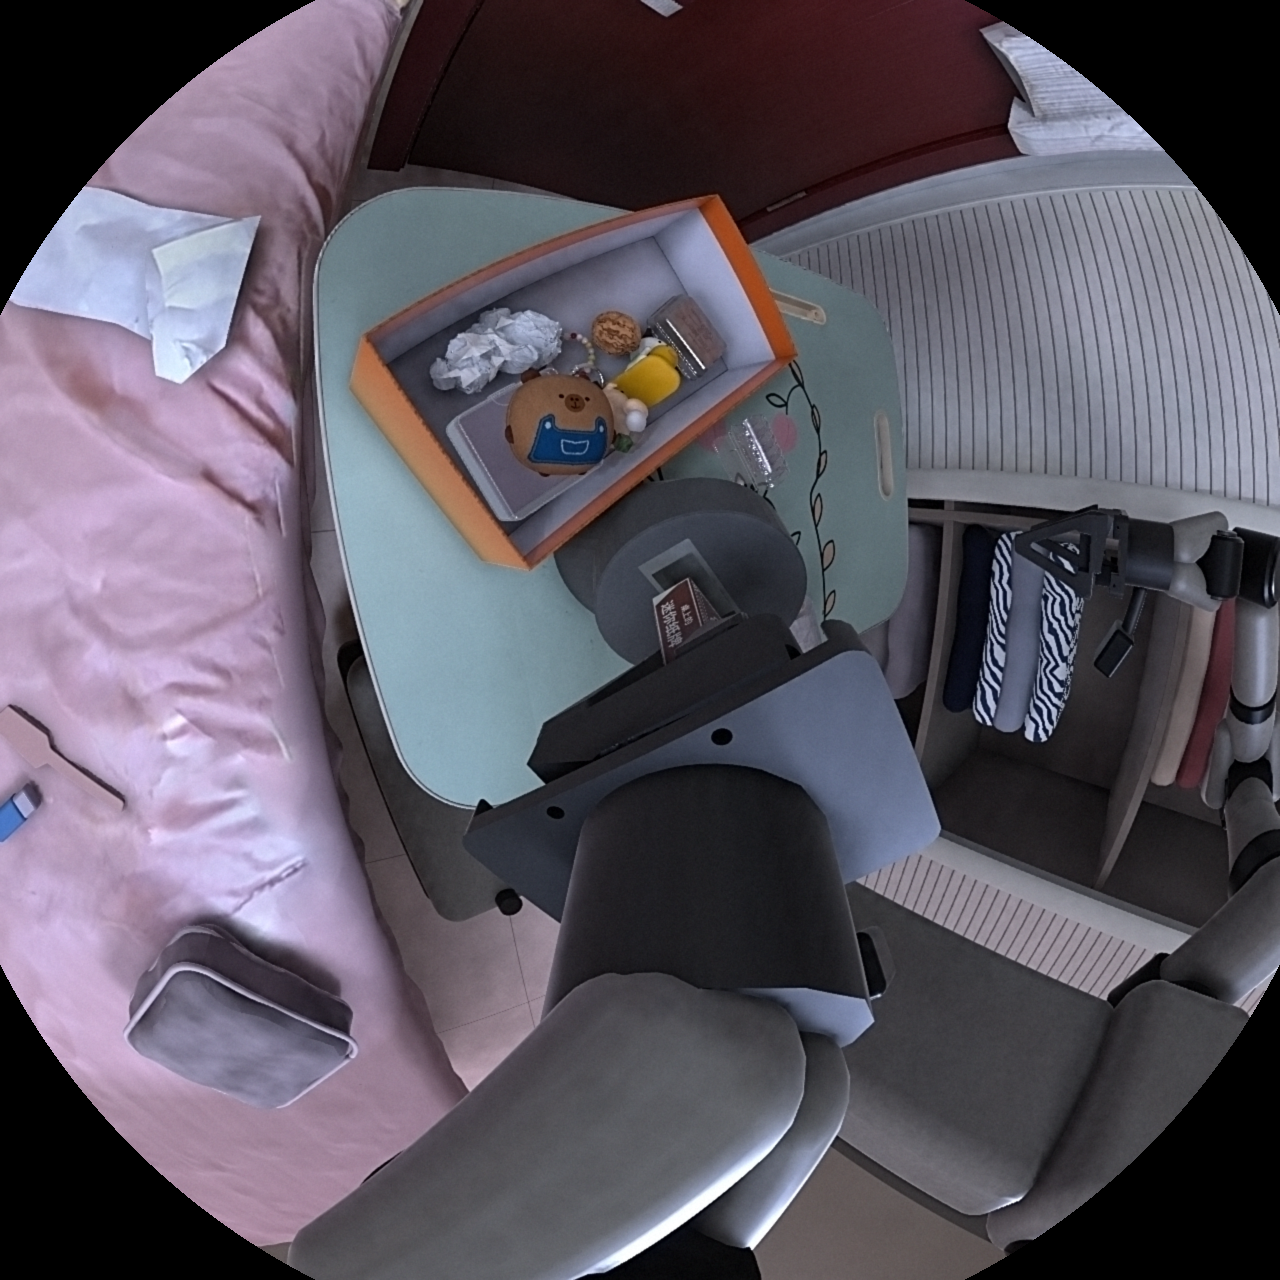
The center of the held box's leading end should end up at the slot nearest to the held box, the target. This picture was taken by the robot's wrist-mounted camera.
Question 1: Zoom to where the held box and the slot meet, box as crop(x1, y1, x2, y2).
crop(540, 480, 780, 720)
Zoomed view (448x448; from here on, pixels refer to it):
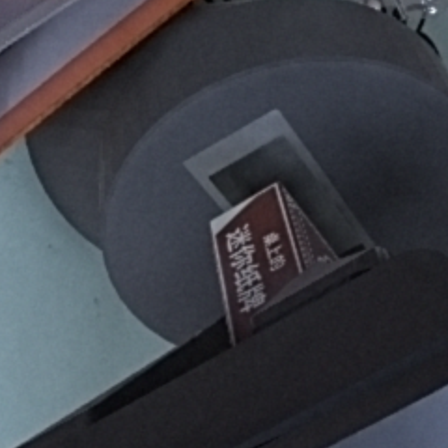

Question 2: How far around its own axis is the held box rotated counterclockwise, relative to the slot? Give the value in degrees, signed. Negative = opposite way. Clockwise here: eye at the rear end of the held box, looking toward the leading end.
1

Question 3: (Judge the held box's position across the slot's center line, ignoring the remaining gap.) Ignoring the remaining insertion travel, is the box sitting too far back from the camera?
No.

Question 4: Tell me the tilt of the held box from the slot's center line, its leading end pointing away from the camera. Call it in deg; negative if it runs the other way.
2

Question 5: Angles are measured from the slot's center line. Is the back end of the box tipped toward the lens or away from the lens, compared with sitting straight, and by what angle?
Toward the lens, 2°

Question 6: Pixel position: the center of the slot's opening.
(306, 233)

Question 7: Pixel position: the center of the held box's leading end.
(308, 279)

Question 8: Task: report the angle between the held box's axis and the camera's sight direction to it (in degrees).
44 degrees

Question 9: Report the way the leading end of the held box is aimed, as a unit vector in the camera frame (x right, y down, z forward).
[-0.10, -0.68, 0.72]

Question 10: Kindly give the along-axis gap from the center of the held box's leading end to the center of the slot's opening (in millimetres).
22.9 mm

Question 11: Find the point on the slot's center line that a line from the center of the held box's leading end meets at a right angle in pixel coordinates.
(323, 294)

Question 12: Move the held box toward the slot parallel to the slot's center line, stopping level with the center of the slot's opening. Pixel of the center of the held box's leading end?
(291, 219)
